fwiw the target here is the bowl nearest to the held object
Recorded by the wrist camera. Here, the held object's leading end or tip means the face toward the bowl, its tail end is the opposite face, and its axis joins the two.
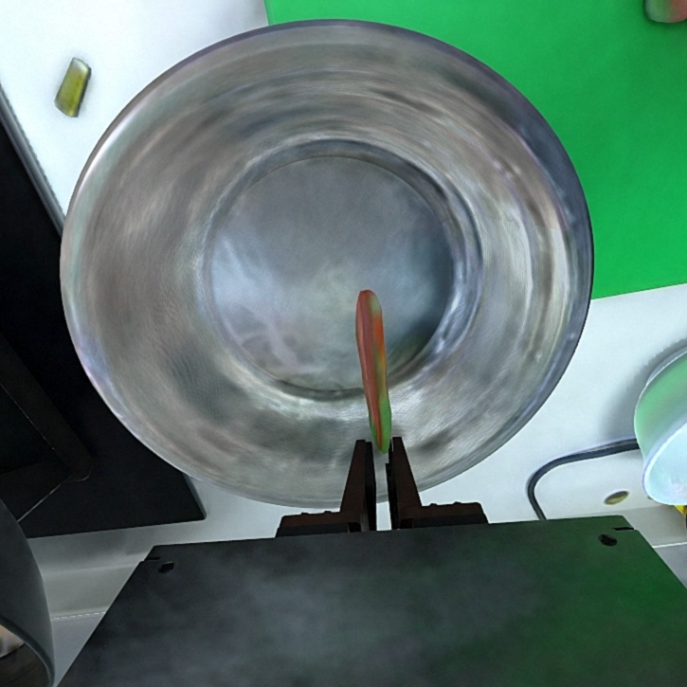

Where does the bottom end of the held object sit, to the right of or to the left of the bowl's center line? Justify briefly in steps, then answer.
Leading end at (364, 368), bowl at (343, 368)
Gap along the axis ≈ 5.1 mm
Pushed straight in, it lands at (363, 361)
Its miss has a component of 20.6 px to the right
Scale that way ≈ 2.22 px/mm
Offset = 20.6 / 2.22 = 9.3 mm
Answer: Right
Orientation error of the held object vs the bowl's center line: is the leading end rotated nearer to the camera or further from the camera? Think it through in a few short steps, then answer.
Leading end at (364, 368)
20 mm back along its center line: (378, 393)
If it were straight, that would be at (371, 397)
The difference has a component of 2.1 px nearer to the camera
At about 1.88 px/mm, that's 2.1 / 1.88 = 1.1 mm
Its tail end leans asin(1.1 / 20) = 3° that way, so its leading end points further from the camera
Answer: Further
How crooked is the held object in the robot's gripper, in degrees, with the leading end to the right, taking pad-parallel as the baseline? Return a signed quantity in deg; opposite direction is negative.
-16
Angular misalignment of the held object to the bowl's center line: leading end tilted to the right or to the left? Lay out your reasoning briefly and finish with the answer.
Leading end at (364, 368)
20 mm back along its center line: (378, 393)
If it were straight, that would be at (371, 397)
The difference has a component of 8.0 px to the right
At about 2.45 px/mm, that's 8.0 / 2.45 = 3.3 mm
Its tail end leans asin(3.3 / 20) = 9° that way, so its leading end points to the left
Answer: Left
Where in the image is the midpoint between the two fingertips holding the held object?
(381, 463)
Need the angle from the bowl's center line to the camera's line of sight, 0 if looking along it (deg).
36
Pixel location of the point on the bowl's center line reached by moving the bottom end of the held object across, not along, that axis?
(344, 375)
